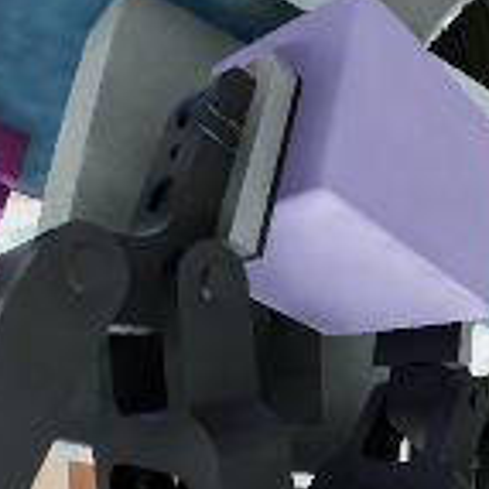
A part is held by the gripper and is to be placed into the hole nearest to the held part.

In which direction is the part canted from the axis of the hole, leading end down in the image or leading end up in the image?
up
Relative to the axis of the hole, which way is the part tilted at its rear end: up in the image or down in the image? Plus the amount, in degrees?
down, 11 degrees
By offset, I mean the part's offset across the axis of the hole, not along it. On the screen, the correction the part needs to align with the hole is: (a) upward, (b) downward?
(b) downward
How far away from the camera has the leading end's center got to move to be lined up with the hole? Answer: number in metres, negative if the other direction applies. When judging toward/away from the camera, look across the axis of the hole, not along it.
-0.0086
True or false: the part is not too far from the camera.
False
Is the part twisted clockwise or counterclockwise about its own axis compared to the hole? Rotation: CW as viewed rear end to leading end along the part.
clockwise
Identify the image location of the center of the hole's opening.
(234, 317)
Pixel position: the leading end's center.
(270, 206)
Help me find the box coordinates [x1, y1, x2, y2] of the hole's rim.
[120, 194, 322, 428]
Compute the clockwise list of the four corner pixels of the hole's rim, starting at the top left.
(143, 194), (317, 260), (322, 428), (120, 393)
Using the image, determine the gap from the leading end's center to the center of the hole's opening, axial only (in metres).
0.0212 m
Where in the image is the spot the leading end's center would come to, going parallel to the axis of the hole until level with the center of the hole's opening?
(220, 239)
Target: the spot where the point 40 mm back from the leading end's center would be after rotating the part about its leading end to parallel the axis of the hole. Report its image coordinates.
(397, 124)
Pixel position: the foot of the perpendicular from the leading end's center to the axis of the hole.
(289, 292)
